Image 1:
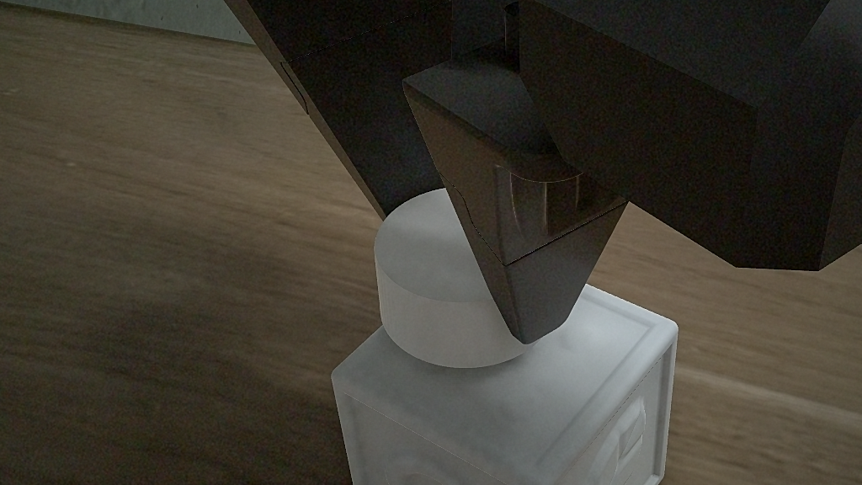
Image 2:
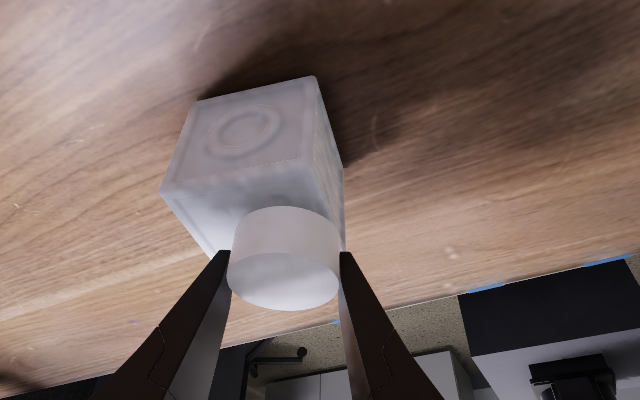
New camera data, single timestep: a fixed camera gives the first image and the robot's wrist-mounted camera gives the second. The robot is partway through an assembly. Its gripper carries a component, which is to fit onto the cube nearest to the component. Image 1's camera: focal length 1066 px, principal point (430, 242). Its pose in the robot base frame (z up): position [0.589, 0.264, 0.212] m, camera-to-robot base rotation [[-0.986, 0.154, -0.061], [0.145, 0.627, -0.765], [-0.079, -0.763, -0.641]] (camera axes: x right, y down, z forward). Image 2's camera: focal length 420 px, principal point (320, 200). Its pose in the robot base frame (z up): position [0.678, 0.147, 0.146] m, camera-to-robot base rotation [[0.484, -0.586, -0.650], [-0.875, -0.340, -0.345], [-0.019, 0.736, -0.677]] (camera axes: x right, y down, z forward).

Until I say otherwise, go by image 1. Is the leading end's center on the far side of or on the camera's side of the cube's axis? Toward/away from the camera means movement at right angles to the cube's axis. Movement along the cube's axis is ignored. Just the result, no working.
Far side

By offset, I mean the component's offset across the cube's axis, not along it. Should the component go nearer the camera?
Yes

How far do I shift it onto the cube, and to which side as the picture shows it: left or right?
7.4 mm to the right

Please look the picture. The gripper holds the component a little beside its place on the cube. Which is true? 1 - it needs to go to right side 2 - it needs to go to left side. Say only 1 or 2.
1

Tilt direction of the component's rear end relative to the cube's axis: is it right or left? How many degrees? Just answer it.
1 degree right
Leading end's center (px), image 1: (467, 304)
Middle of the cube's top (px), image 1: (505, 347)
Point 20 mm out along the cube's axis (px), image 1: (501, 275)
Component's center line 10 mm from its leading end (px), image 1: (465, 269)
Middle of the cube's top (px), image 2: (259, 229)
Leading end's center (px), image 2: (287, 239)
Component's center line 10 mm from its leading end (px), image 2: (285, 264)
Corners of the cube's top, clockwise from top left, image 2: (154, 191), (311, 163), (347, 260), (222, 277)
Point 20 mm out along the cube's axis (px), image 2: (252, 277)
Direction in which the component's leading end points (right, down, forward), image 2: [0.04, -0.75, 0.66]
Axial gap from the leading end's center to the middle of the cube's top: 5.5 mm
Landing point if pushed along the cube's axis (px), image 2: (288, 227)
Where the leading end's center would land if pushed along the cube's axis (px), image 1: (468, 323)

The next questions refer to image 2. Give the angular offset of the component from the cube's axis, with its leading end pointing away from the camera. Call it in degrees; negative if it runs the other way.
-1

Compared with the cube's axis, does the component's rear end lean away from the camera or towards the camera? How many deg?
1 degree away

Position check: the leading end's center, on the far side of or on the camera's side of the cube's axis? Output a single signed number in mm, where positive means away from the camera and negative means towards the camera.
-2.8
